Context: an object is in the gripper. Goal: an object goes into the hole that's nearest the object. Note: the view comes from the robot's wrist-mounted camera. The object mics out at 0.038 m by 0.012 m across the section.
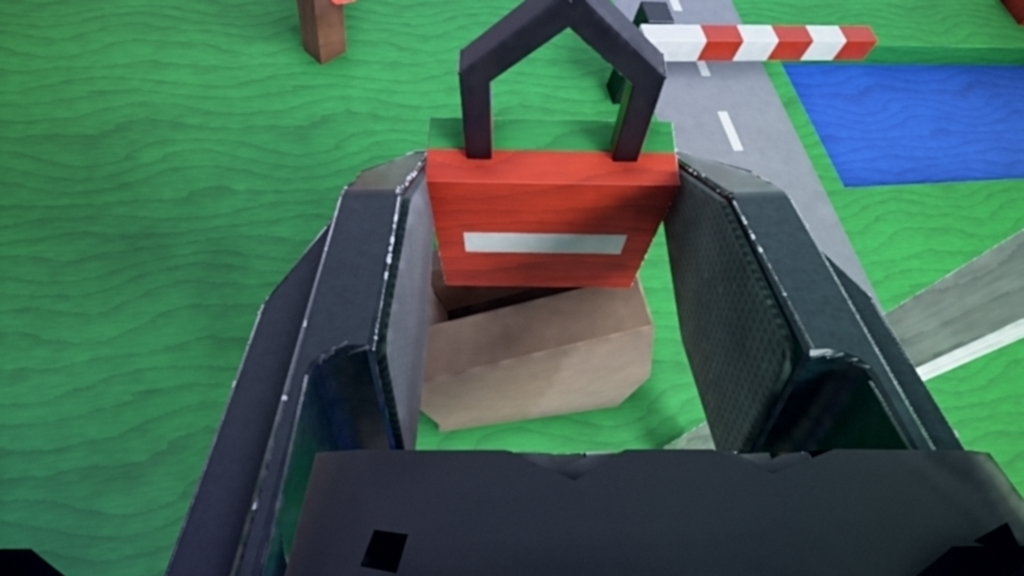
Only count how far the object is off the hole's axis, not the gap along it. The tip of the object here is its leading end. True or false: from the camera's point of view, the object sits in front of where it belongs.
True
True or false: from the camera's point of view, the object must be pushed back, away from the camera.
True
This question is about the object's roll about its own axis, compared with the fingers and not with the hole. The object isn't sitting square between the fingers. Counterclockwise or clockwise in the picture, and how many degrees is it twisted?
Clockwise, 2°
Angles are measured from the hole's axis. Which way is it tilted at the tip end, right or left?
left
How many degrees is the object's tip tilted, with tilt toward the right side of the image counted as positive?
-10°
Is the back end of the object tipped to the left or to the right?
right
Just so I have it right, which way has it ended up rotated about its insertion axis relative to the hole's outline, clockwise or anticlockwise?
Clockwise
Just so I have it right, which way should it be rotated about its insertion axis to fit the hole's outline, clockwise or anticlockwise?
Anticlockwise
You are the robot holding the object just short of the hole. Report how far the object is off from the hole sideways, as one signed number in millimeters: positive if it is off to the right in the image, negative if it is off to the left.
+7.3 mm
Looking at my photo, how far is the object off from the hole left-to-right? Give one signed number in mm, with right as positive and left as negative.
+7.3 mm
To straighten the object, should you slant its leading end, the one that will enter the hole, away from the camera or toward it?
toward
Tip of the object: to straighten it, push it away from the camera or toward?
Toward
